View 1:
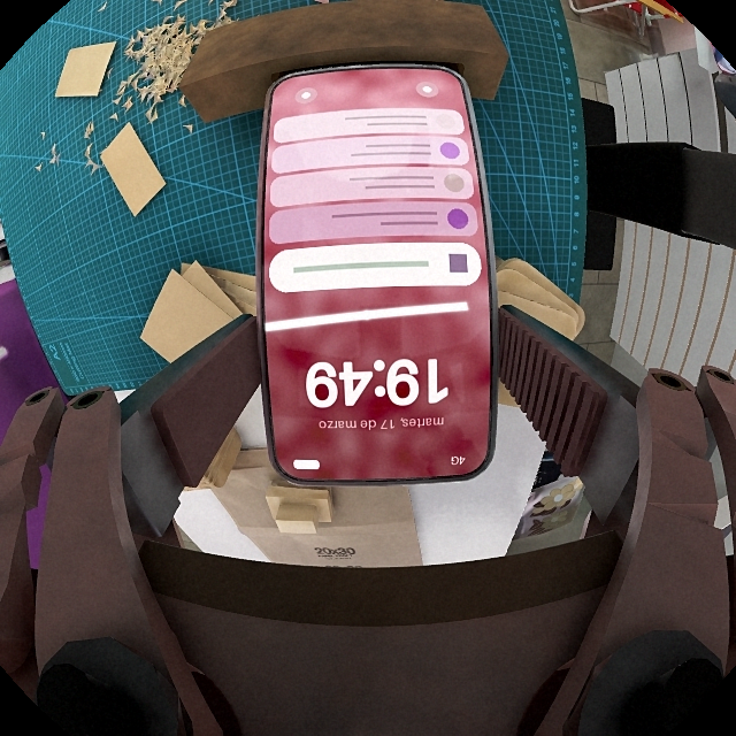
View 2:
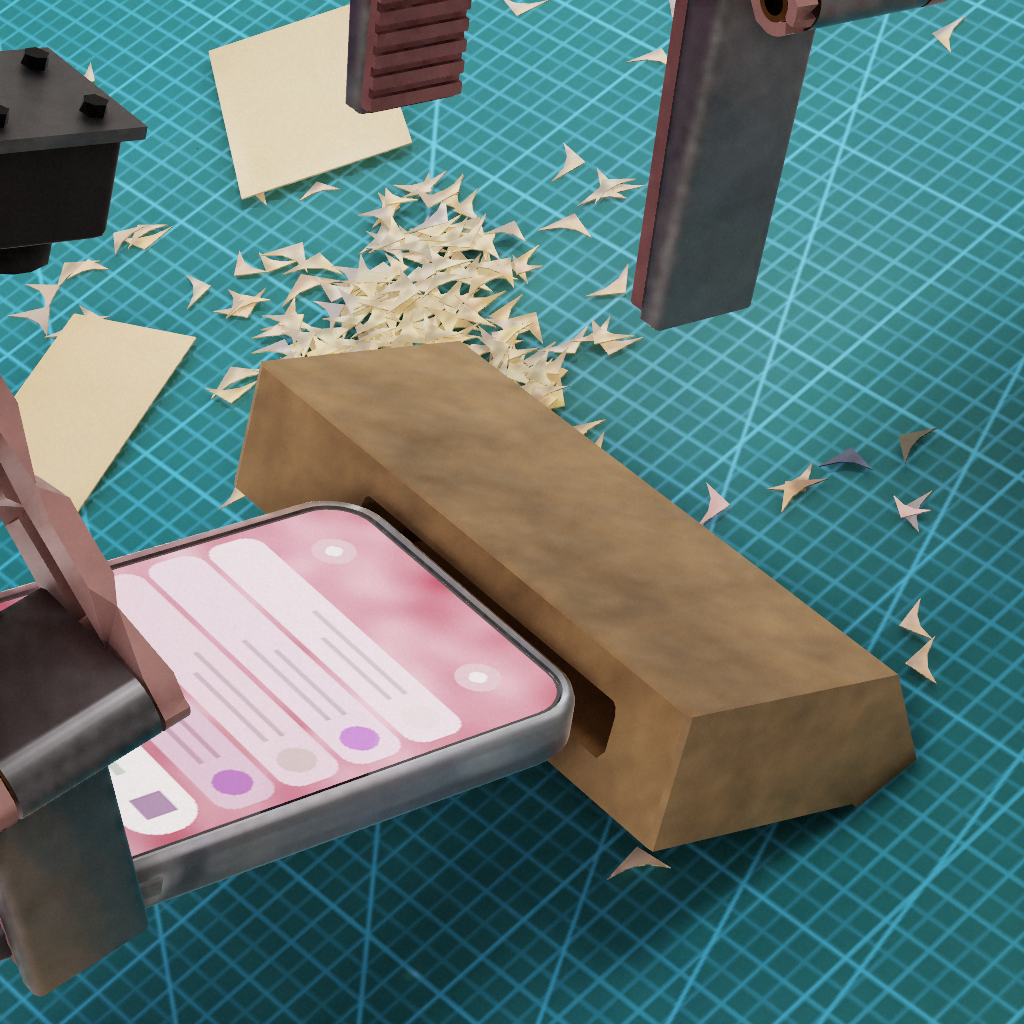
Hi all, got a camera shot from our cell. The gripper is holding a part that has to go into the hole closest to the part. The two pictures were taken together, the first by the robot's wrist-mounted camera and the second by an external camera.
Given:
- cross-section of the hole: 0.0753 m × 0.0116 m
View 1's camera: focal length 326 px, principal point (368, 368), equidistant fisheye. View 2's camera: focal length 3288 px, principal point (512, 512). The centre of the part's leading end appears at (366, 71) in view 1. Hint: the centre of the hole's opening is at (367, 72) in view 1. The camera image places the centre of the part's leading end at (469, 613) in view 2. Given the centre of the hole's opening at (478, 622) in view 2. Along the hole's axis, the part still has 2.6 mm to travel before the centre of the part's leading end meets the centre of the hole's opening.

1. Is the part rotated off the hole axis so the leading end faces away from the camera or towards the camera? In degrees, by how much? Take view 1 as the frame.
towards, 8°

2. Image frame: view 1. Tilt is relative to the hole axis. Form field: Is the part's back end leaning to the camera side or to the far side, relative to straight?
The back end leans 8° to the far side.

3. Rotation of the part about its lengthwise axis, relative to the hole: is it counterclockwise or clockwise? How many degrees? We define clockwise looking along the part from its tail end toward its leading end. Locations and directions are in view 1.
clockwise, 1°

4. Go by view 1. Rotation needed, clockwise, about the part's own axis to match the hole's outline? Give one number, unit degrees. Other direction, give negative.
-1

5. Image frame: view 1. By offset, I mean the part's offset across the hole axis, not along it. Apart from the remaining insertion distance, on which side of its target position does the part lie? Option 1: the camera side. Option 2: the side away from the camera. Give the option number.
1

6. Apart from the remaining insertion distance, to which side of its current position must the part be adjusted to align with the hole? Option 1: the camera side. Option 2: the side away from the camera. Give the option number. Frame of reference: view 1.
2

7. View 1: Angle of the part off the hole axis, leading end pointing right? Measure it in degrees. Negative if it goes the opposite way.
-1
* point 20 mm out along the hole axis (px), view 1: (367, 102)
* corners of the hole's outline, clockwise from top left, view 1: (269, 74), (465, 64), (460, 84), (277, 93)
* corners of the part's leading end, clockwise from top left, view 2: (370, 501), (582, 681), (573, 732), (364, 549)
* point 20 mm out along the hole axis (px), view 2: (389, 638)
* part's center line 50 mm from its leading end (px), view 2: (231, 690)
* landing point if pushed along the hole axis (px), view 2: (480, 611)
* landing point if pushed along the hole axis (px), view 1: (366, 68)

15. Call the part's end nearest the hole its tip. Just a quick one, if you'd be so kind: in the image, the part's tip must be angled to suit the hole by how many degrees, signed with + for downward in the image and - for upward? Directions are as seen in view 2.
+7°
